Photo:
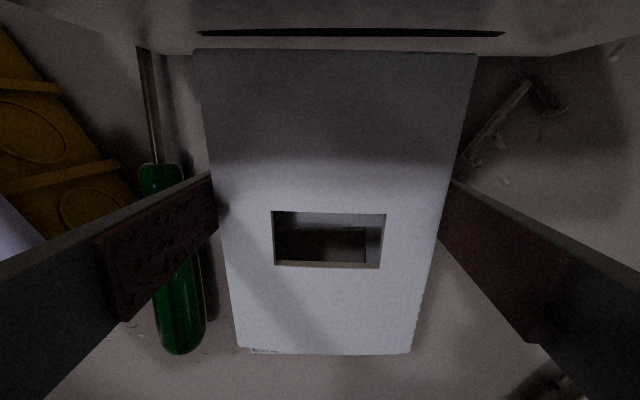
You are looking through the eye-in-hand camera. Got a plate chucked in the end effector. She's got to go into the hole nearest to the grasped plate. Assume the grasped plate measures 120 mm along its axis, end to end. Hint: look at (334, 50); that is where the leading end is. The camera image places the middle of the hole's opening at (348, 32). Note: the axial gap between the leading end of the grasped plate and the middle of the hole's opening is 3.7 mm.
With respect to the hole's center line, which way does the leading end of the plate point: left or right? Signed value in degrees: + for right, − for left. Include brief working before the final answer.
Leading end at (334, 50)
50 mm back along its center line: (328, 212)
If it were straight, that would be at (330, 216)
The difference has a component of 2.1 px left
At about 2.86 px/mm, that's 2.1 / 2.86 = 0.7 mm
Its tail end leans asin(0.7 / 50) = 1° that way, so its leading end points right
Final answer: 1
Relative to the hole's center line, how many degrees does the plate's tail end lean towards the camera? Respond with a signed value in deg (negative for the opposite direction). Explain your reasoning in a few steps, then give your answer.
Leading end at (334, 50)
50 mm back along its center line: (328, 212)
If it were straight, that would be at (330, 216)
The difference has a component of 3.3 px away from the camera
At about 1.12 px/mm, that's 3.3 / 1.12 = 2.9 mm
Its tail end leans asin(2.9 / 50) = 3° that way, so its leading end points towards the camera
Final answer: -3
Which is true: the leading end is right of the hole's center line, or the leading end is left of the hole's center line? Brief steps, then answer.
Leading end at (334, 50), hole at (348, 32)
Gap along the axis ≈ 3.7 mm
Pushed straight in, it lands at (334, 35)
Its miss has a component of 14.4 px left
Scale that way ≈ 3.75 px/mm
Offset = 14.4 / 3.75 = 3.8 mm
Final answer: Left
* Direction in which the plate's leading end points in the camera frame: [0.02, -0.92, -0.39]
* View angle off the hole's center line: 76°
